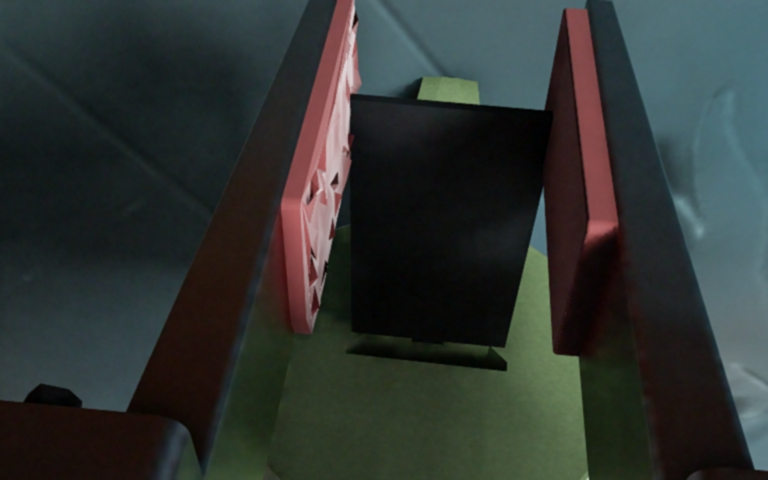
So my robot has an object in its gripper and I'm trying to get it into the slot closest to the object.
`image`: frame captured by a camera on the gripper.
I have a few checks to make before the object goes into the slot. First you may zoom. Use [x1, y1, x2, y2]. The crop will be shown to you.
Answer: [240, 40, 630, 430]
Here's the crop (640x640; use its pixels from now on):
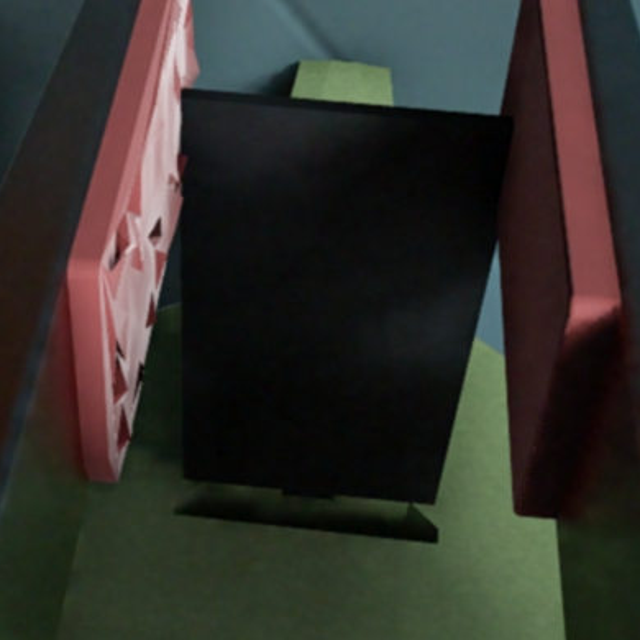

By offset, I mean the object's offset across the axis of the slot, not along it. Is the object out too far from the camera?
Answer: Yes

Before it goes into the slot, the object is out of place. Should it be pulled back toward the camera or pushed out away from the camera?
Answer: Pulled back

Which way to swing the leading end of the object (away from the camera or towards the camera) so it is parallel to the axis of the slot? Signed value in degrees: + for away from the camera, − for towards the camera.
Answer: -1

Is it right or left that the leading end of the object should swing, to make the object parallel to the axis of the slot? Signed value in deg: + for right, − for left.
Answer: -1

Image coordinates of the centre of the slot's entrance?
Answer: x=306, y=509

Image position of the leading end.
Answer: x=307, y=491

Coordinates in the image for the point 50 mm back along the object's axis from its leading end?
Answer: x=344, y=165

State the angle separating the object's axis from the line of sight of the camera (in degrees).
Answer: 35°

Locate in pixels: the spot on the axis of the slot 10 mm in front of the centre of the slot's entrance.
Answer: x=313, y=456

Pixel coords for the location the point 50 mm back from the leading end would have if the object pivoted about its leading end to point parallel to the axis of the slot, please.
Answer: x=351, y=158
